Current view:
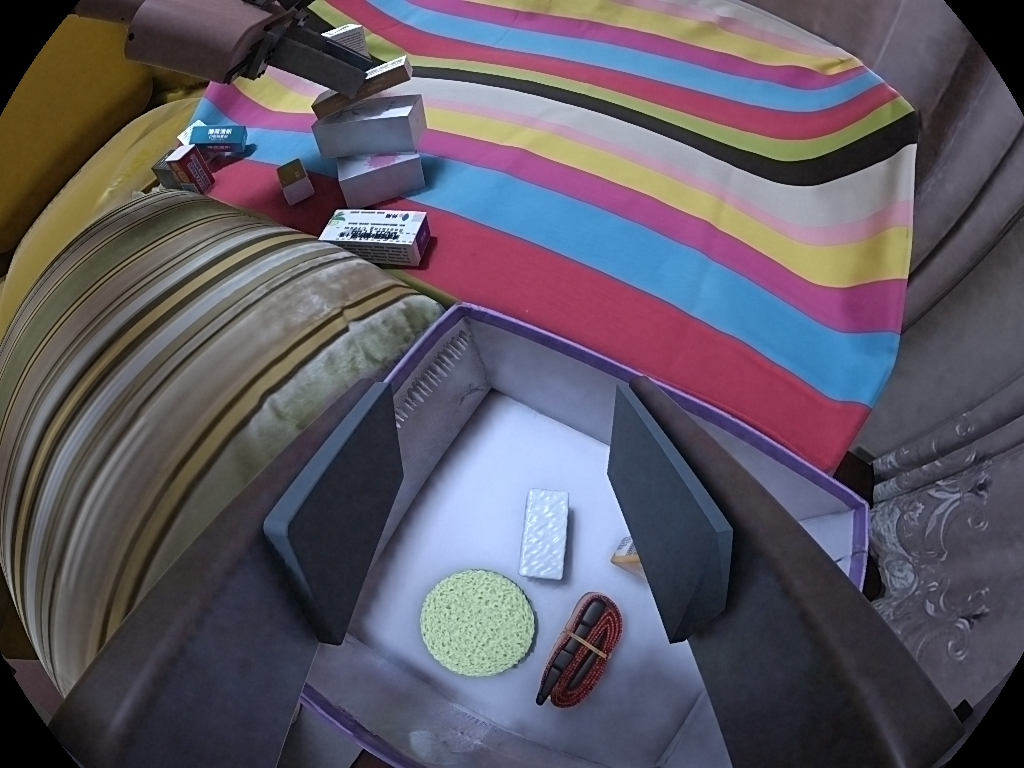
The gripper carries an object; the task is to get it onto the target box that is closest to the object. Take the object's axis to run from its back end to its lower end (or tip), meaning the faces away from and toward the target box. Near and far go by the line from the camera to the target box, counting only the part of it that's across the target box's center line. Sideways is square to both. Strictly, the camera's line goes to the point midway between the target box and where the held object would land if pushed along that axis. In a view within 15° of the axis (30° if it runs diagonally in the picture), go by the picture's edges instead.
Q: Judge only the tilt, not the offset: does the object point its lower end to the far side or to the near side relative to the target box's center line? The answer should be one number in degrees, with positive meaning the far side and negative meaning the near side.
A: -6
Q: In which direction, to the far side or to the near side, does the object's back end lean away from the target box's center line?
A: far side
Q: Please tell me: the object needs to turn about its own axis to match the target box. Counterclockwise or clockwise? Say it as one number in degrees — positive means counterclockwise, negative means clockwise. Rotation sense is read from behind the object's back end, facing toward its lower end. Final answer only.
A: -14
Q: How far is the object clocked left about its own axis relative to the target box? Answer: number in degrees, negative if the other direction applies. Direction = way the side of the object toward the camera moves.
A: -14
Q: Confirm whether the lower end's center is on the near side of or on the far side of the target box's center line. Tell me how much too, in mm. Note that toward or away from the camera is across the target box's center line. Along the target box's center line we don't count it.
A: Can't tell exactly from this view: probably between 2.0 mm to the near side and 9.0 mm to the far side. A closer look or another angle would help.
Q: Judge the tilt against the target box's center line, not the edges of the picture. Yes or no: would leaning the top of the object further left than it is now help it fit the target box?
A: no
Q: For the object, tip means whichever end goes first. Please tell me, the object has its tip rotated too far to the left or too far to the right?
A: Too far to the right.
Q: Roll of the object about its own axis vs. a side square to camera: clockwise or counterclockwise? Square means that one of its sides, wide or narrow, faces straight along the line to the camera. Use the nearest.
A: clockwise
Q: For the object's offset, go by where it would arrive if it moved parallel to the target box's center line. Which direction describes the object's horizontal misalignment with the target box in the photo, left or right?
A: Right
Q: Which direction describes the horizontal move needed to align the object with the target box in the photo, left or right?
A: Left
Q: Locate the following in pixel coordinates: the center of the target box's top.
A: (365, 108)
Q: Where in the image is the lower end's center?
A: (365, 93)
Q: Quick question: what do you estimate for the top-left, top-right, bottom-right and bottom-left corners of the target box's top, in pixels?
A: (331, 103), (422, 93), (407, 115), (309, 126)
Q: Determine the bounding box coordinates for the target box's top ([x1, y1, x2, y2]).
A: [309, 93, 422, 126]
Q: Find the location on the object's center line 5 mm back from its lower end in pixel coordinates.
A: (363, 88)
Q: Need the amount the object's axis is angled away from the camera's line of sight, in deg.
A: 76
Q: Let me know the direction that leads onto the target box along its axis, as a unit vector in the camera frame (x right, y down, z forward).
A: [-0.01, 0.43, 0.90]
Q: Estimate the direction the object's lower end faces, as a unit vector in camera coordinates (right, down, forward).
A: [0.23, 0.43, 0.87]
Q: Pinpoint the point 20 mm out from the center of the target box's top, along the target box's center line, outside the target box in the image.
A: (360, 87)
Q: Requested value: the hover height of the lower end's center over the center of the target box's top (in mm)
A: 11.5
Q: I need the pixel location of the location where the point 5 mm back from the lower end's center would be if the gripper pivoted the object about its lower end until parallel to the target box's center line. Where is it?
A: (364, 88)
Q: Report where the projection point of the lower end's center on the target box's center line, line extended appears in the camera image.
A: (362, 96)
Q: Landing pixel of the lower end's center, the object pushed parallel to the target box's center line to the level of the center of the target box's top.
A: (368, 105)
